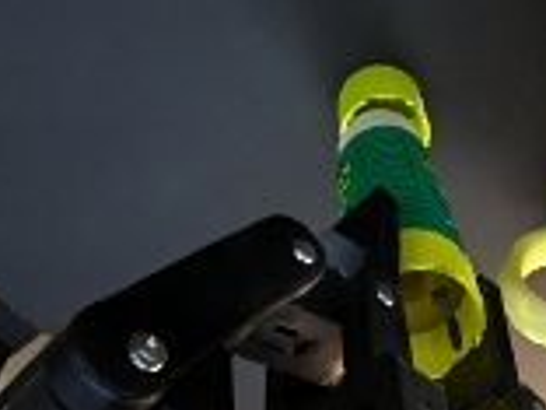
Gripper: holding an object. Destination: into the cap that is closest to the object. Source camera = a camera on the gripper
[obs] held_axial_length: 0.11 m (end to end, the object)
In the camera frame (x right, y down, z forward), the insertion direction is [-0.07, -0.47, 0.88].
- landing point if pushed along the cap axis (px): (377, 137)
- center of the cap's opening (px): (385, 135)
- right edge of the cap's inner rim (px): (425, 129)
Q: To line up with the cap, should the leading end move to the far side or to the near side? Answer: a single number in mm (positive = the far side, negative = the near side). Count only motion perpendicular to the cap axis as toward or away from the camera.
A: 0
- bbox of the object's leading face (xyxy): [341, 108, 414, 177]
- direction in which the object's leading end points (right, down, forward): [-0.07, -0.37, 0.93]
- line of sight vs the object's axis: 21 deg
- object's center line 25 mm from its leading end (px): (384, 172)
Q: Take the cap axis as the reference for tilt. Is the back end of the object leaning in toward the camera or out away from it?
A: toward
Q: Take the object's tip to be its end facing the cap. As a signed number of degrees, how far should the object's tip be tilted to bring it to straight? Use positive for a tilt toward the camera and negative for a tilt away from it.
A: +6°
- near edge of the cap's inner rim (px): (378, 98)
